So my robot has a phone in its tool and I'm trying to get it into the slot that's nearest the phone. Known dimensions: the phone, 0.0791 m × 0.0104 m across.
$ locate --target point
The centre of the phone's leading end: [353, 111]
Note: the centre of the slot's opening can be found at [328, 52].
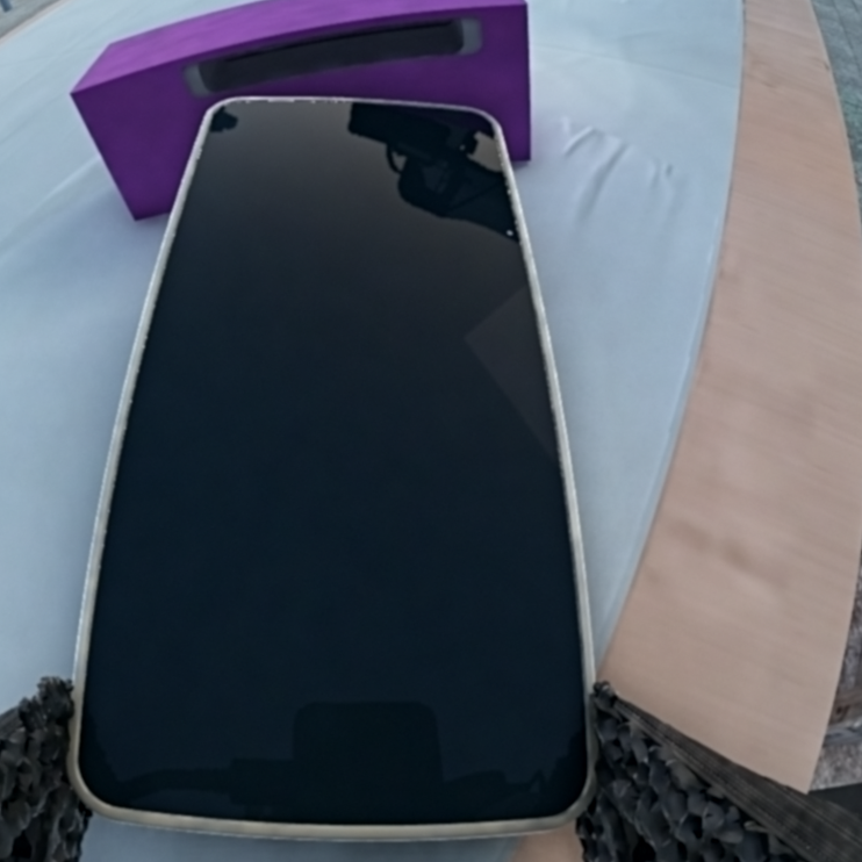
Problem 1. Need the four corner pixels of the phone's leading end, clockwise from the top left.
[225, 96], [482, 107], [476, 135], [228, 124]

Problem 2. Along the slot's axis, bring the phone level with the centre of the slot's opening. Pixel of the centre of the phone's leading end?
[353, 80]

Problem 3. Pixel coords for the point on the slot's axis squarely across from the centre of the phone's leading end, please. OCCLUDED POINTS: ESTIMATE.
[325, 81]

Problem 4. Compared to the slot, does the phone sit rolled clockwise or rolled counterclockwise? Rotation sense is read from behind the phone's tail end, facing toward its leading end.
clockwise

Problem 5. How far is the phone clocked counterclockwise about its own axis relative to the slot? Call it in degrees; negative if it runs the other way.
-13

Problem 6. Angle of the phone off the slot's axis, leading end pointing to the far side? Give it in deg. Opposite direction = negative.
-4

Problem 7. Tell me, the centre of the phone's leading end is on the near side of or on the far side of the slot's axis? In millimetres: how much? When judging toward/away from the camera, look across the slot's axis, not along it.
far side, 9 mm

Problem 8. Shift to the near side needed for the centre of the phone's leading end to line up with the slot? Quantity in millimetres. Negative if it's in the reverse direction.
9
